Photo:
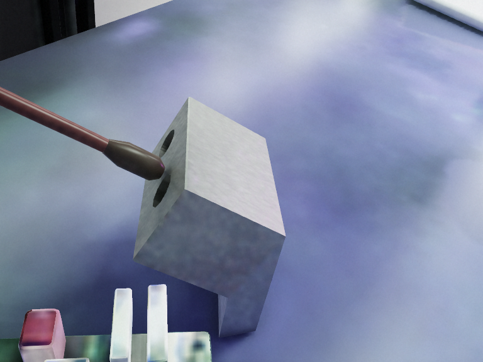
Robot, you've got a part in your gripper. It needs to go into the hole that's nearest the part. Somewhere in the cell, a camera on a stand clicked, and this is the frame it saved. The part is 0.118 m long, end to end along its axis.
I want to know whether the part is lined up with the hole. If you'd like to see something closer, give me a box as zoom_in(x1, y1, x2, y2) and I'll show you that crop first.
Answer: zoom_in(70, 120, 220, 270)
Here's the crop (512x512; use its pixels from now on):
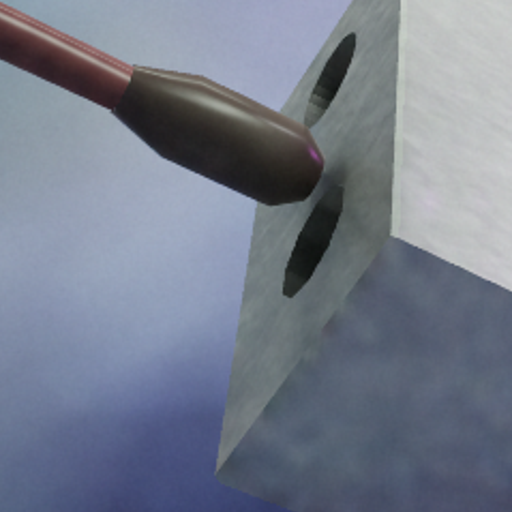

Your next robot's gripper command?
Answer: Move the part 5 mm toward the bottom of the picture and 6 mm to the near side. Then guide it straight in.
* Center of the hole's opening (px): (313, 240)
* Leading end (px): (312, 178)
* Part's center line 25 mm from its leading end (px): (71, 64)
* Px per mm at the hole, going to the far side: 2.6
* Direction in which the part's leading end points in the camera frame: [0.83, 0.41, 0.38]
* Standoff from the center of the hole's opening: 1 mm
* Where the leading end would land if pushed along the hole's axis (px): (324, 184)
